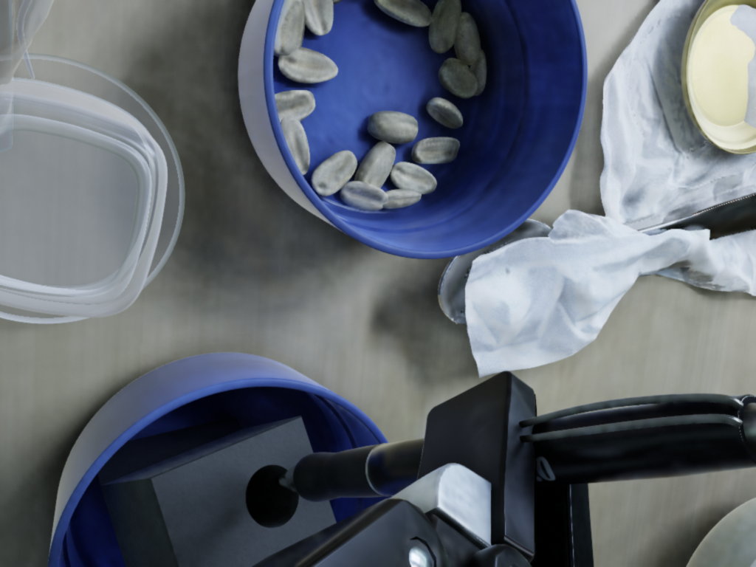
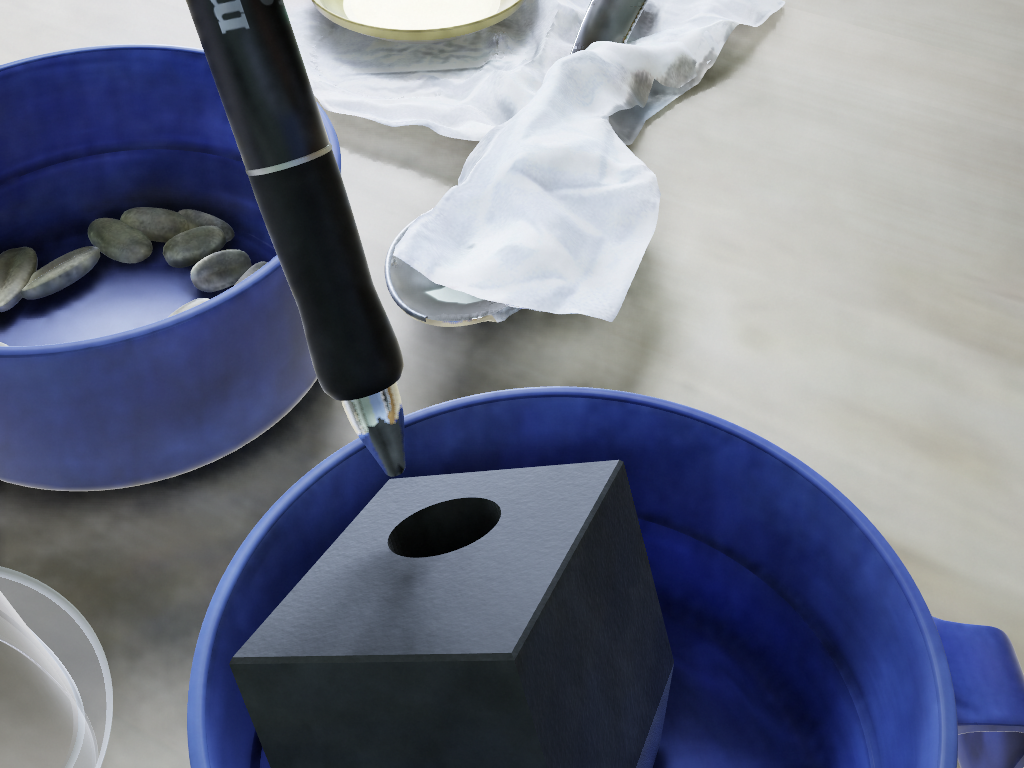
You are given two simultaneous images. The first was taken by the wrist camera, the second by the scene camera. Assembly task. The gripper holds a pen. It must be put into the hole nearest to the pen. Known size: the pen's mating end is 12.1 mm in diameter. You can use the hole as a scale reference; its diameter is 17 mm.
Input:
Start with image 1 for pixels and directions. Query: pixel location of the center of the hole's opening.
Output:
(272, 496)

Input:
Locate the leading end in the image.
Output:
(283, 480)

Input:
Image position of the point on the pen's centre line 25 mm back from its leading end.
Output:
(333, 475)

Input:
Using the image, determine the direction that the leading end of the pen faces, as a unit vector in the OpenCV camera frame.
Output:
[-0.59, 0.25, 0.76]

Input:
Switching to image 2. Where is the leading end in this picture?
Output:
(396, 472)

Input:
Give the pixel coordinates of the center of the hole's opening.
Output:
(444, 526)

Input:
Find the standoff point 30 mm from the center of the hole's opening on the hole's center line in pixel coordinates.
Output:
(384, 335)

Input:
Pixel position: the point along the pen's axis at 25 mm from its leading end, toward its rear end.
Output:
(341, 311)

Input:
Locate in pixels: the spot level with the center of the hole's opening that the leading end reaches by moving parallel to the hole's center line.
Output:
(415, 531)

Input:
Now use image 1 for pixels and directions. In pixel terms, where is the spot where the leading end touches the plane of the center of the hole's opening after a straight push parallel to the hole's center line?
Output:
(265, 482)

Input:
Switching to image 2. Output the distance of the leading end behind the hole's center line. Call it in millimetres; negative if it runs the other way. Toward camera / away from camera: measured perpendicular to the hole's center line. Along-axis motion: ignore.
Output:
1.4

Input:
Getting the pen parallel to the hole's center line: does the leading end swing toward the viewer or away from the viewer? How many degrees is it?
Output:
0.8° toward

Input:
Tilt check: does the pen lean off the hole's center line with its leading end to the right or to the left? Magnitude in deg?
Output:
0.8° right

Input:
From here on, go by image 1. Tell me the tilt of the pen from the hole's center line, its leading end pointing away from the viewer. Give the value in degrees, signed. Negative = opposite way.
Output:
1.1

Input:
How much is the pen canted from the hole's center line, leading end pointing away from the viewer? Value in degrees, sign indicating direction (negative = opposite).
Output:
1.1
